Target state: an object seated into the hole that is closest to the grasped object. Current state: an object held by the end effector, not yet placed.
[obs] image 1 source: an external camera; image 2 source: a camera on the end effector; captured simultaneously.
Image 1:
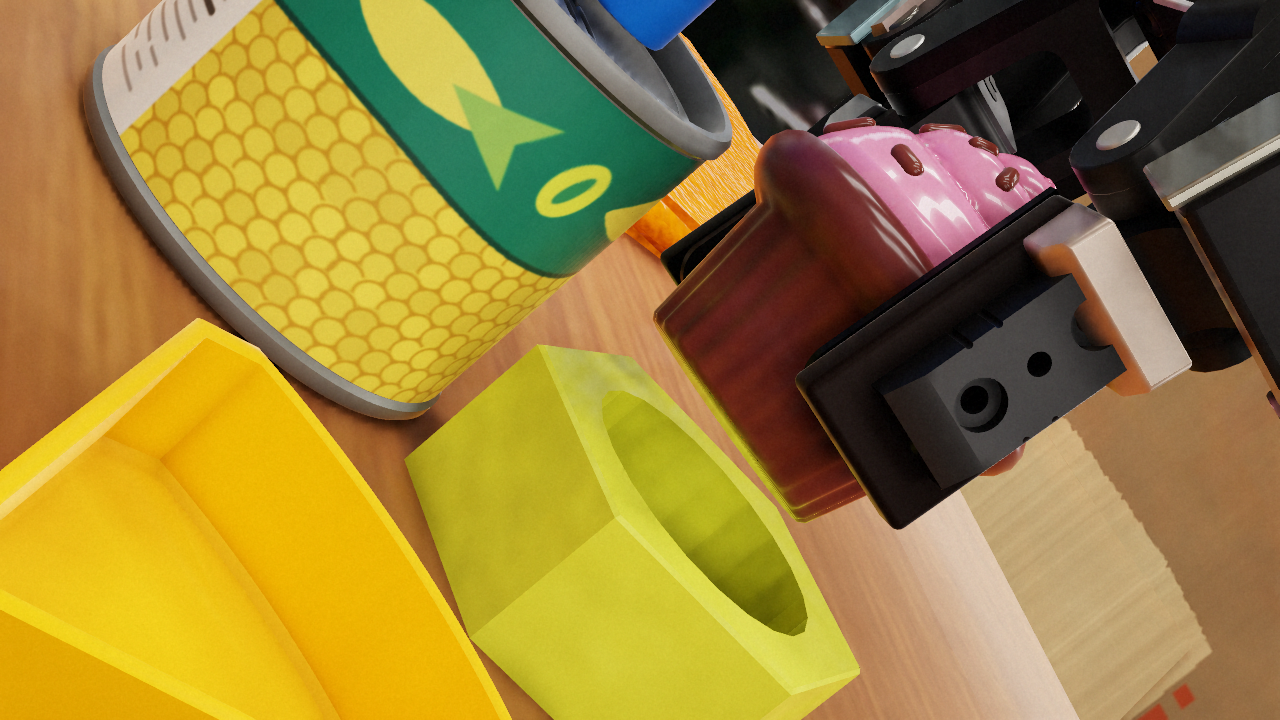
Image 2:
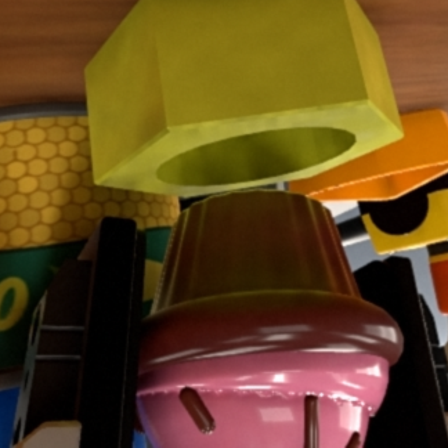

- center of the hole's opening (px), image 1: (706, 510)
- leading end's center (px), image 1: (724, 420)
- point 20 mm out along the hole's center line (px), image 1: (822, 415)
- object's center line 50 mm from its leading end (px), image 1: (1042, 194)
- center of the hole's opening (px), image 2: (257, 160)
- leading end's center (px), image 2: (254, 222)
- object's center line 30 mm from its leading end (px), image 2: (261, 379)
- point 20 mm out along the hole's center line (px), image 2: (275, 261)
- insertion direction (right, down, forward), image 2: [-0.19, -0.94, 0.30]
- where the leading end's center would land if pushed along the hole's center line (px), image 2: (245, 172)
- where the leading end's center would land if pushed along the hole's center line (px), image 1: (660, 473)
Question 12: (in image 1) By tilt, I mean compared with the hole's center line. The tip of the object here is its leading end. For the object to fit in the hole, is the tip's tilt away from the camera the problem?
No
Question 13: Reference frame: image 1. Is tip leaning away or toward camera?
toward
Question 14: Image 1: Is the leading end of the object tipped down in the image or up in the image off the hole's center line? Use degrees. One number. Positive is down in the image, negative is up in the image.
-4
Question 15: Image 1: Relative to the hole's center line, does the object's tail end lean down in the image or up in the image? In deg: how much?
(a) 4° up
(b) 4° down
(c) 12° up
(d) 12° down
b
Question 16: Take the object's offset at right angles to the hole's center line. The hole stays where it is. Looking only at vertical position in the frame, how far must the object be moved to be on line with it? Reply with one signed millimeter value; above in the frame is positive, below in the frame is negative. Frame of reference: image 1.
-7.5 mm
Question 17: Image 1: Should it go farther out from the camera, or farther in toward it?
Farther out from the camera, 5.4 mm.
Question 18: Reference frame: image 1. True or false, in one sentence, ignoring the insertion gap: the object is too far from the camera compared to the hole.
False, it is not too far from the camera.
